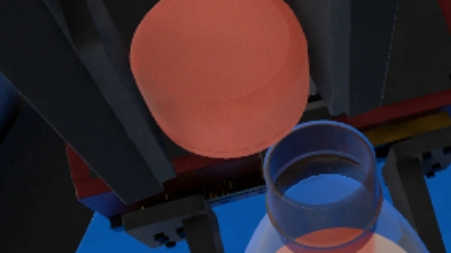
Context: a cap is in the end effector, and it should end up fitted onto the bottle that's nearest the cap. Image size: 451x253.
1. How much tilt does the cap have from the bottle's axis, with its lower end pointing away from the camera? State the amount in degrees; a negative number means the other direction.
+10

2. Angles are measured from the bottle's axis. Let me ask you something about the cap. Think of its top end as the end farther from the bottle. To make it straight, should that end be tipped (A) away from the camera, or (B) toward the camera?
A

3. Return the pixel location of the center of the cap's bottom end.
(231, 91)

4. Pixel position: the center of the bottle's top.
(319, 162)

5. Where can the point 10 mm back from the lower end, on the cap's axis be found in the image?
(222, 59)

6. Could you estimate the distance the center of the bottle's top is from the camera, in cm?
13.3 cm

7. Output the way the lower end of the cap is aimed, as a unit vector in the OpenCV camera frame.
[-0.03, 0.43, 0.90]

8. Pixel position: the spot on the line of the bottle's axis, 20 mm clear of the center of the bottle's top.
(311, 101)

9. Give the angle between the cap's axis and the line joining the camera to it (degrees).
35 degrees

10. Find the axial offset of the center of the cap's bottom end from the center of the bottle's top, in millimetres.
24.4 mm

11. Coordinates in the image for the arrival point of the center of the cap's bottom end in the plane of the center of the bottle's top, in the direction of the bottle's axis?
(253, 168)
